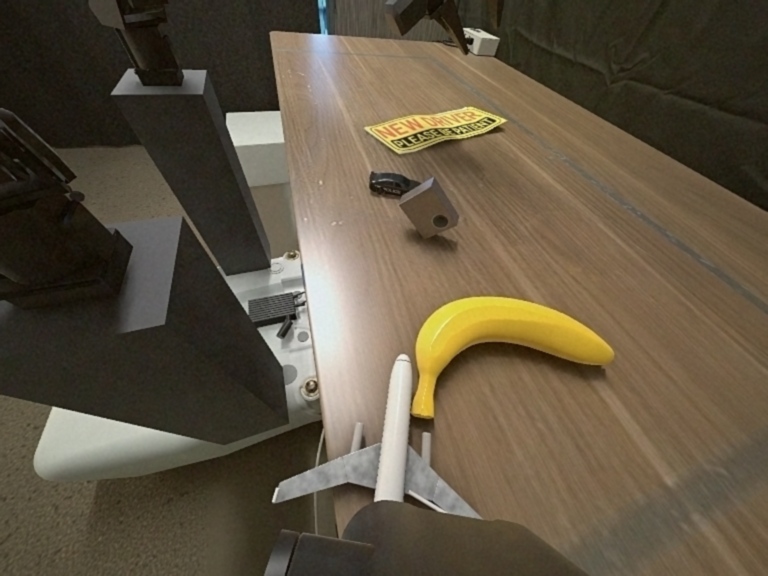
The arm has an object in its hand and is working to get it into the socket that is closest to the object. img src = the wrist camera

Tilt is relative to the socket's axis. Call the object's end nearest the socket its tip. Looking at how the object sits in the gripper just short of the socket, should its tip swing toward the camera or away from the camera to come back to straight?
Its tip should swing 4° away from the camera.
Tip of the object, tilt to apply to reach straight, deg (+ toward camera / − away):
-4°
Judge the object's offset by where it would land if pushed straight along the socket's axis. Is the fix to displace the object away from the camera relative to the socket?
No
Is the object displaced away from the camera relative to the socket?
Yes
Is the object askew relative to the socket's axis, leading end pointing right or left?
Left
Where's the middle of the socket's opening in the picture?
(440, 221)
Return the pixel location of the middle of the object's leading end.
(403, 354)
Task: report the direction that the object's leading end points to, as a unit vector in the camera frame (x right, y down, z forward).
[0.14, -0.82, 0.55]
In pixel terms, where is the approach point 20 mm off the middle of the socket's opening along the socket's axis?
(437, 233)
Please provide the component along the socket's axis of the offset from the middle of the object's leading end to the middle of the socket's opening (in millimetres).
151.1 mm
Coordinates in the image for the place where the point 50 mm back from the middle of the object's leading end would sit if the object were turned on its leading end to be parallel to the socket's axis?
(383, 428)
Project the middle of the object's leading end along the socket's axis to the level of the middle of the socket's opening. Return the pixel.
(439, 227)
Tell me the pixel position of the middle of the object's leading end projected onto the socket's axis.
(404, 349)
